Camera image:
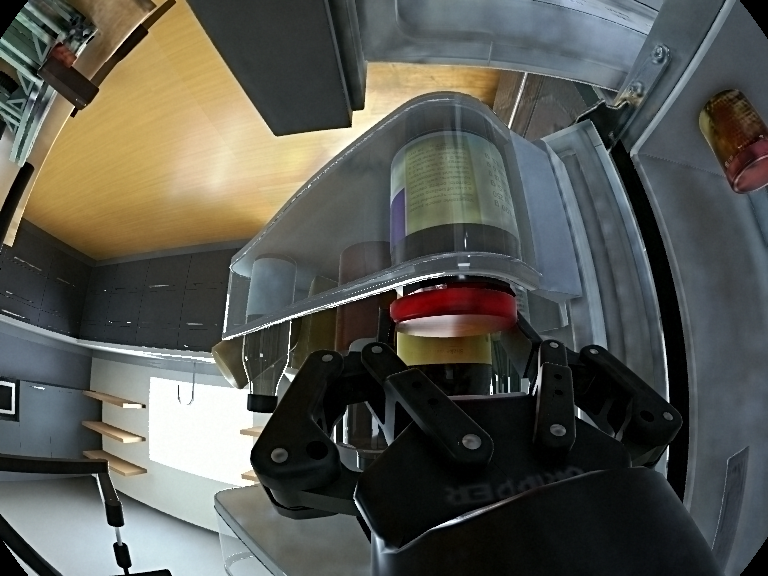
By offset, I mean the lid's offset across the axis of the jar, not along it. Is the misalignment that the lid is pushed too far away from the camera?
Yes
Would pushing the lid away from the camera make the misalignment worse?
Yes
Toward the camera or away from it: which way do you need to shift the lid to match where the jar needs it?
Toward
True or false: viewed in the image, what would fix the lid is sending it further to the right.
True
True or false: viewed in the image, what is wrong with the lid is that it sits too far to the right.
False
